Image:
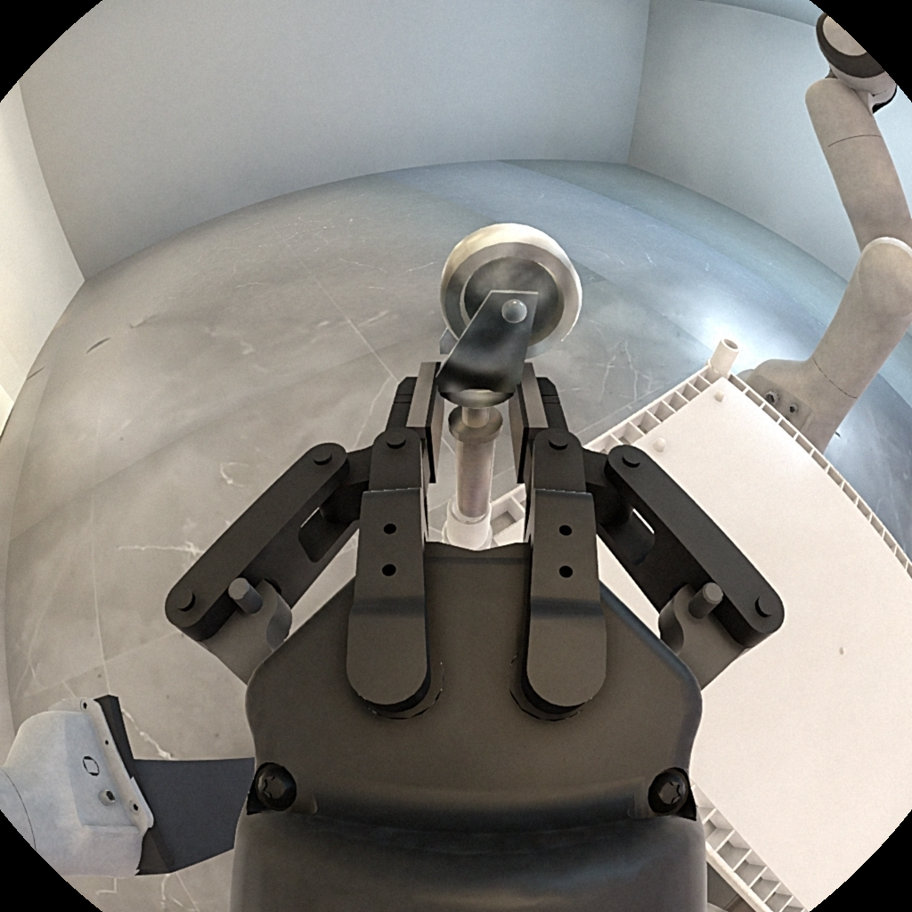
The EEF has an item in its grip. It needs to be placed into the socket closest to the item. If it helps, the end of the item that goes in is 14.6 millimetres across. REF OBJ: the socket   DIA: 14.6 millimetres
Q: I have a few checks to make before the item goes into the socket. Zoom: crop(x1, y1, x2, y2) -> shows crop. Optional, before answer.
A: crop(410, 430, 540, 560)
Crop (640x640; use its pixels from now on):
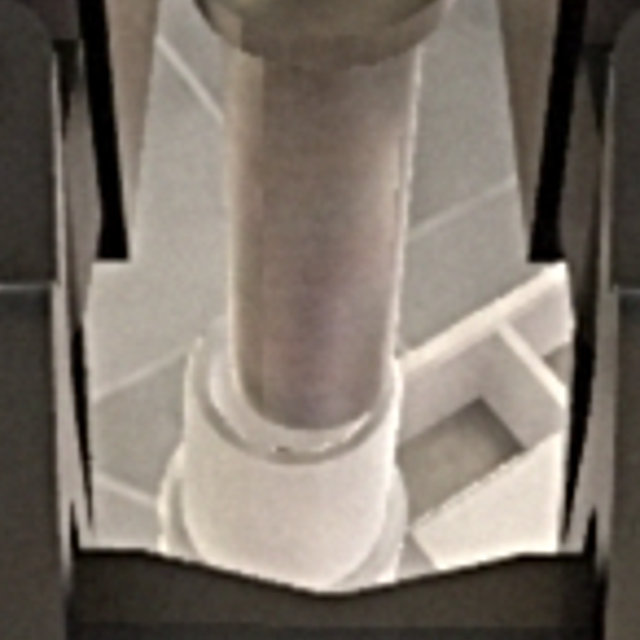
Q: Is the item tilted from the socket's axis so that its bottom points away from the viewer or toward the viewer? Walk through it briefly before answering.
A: If it were straight, the item would be seen about 31° from end-on
It's seen about 35° from end-on
Its top leans 35 - 31 = 4° away from the viewer, so its bottom points toward the viewer
Final answer: Toward
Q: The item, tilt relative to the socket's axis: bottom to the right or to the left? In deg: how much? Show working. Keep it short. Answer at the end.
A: Bottom at (311, 379)
30 mm back along its center line: (324, 163)
If it were straight, that would be at (329, 184)
The difference has a component of 6.8 px to the left
At about 12.71 px/mm, that's 6.8 / 12.71 = 0.5 mm
Its top leans asin(0.5 / 30) = 1° that way, so its bottom points to the right
Final answer: 1° right
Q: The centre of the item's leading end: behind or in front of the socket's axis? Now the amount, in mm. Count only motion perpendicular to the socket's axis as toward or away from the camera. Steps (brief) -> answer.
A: Bottom at (311, 379), socket at (293, 376)
Gap along the axis ≈ 2.4 mm
Pushed straight in, it lands at (309, 392)
Its miss has a component of 15.2 px toward the viewer
Scale that way ≈ 9.32 px/mm
Offset = 15.2 / 9.32 = 1.6 mm
Final answer: 1.6 mm in front
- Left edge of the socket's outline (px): (211, 368)
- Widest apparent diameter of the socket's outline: 165 px
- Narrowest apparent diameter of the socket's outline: 140 px
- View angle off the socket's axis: 31°
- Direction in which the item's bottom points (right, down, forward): [0.00, 0.67, 0.74]
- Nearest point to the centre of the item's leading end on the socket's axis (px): (294, 363)
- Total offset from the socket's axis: 2.3 mm
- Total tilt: 4°
